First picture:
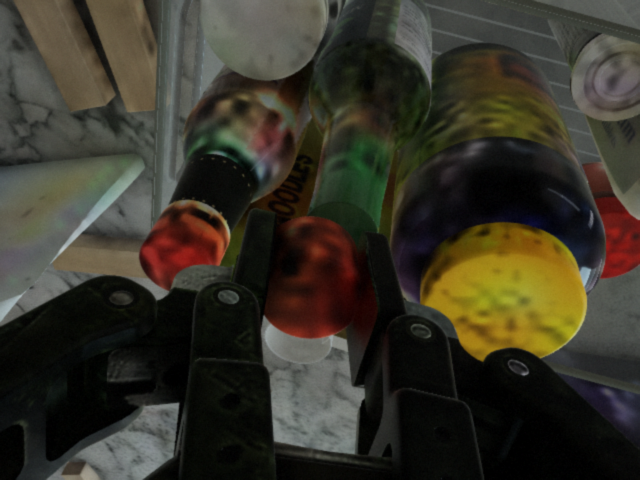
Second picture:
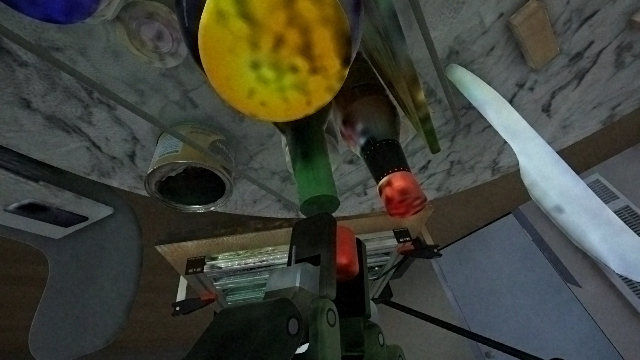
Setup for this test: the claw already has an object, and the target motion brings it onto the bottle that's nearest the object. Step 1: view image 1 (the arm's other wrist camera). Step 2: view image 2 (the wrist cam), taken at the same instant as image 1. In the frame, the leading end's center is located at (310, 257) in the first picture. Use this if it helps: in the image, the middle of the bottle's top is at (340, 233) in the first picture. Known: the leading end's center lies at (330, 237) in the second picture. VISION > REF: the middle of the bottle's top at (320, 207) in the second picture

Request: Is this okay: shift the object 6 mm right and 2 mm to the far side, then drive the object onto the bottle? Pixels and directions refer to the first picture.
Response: No. Swing the object's back end 8° left and 6° to the far side, pivoting on its leading end. Then make that move, and slide it straight on.
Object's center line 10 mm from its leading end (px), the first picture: (310, 279)
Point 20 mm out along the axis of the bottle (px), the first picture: (330, 279)
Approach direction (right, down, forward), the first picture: [0.15, -0.60, 0.78]
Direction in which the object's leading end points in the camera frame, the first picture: [0.00, -0.54, 0.84]
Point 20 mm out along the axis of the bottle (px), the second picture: (327, 241)
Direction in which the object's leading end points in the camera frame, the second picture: [0.00, -0.74, 0.68]
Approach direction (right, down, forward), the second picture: [-0.17, -0.75, 0.64]
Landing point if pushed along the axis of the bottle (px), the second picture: (325, 212)
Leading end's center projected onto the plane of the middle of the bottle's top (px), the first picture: (319, 223)
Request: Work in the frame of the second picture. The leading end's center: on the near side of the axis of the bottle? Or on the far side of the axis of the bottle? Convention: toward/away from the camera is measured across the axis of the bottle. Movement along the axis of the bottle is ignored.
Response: Far side
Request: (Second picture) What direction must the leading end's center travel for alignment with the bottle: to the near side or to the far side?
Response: Near side
